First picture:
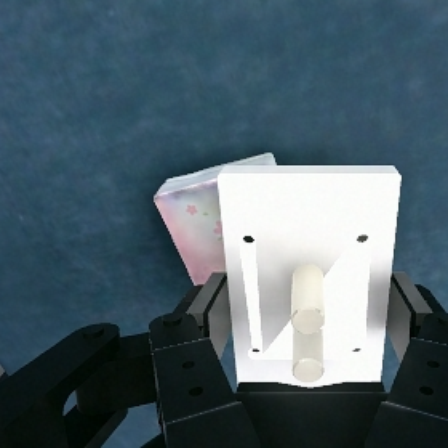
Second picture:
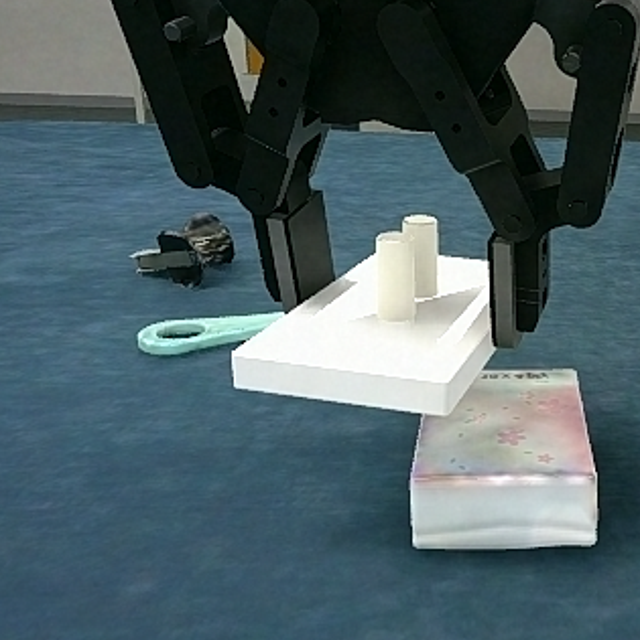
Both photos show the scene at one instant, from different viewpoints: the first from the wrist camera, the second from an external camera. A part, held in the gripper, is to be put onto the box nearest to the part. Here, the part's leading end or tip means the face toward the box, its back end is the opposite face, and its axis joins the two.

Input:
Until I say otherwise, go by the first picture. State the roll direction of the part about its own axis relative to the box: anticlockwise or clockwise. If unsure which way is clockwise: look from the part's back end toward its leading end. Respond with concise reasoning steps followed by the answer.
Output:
Across its leading end, its midline runs from (233, 286) to (383, 286)
Matched to the box, that would run from (238, 303) to (382, 268)
So it's rolled about 16° clockwise
Answer: Clockwise

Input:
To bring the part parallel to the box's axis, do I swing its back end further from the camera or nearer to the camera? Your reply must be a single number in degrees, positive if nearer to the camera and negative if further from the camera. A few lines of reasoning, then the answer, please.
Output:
If it were straight, the part would be seen about 35° from end-on
It's seen about 34° from end-on
Its back end leans 35 - 34 = 1° nearer to the camera, so its leading end points further from the camera
Answer: -1

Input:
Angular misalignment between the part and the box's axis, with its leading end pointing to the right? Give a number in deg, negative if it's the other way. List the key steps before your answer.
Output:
Leading end at (308, 286)
30 mm back along its center line: (309, 339)
If it were straight, that would be at (310, 339)
The difference has a component of 1.5 px to the left
At about 3.06 px/mm, that's 1.5 / 3.06 = 0.5 mm
Its back end leans asin(0.5 / 30) = 1° that way, so its leading end points to the right
Answer: 1

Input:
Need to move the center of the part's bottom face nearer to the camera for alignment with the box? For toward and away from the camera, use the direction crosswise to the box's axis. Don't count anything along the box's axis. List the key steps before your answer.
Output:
The first picture: leading end at (308, 286), box at (240, 256)
The second picture: leading end at (408, 333), box at (502, 415)
Let g be the gap along the axis, d the offset away from the first picture's camera, and s the offset to the right in the first picture
s ≈ 30.1 mm
In the first picture it looks 4.7 mm out along the axis: 0.52 g + 0.84 d - 0.14 s = 4.7
In the second picture it looks 25.3 mm out along the axis: 0.89 g + 0.42 d + 0.18 s = 25.3
Solving: g = 24.5 mm, d = -4.5 mm
Answer: No
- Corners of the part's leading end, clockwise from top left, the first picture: (222, 164), (395, 164), (375, 379), (242, 379)
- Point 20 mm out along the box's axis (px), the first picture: (233, 281)
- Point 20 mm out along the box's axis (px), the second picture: (503, 356)
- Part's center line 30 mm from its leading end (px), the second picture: (407, 241)
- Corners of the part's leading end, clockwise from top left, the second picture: (232, 388), (381, 275), (537, 292), (447, 418)
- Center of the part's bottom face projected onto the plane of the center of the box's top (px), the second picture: (410, 404)
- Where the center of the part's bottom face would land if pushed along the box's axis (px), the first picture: (307, 254)
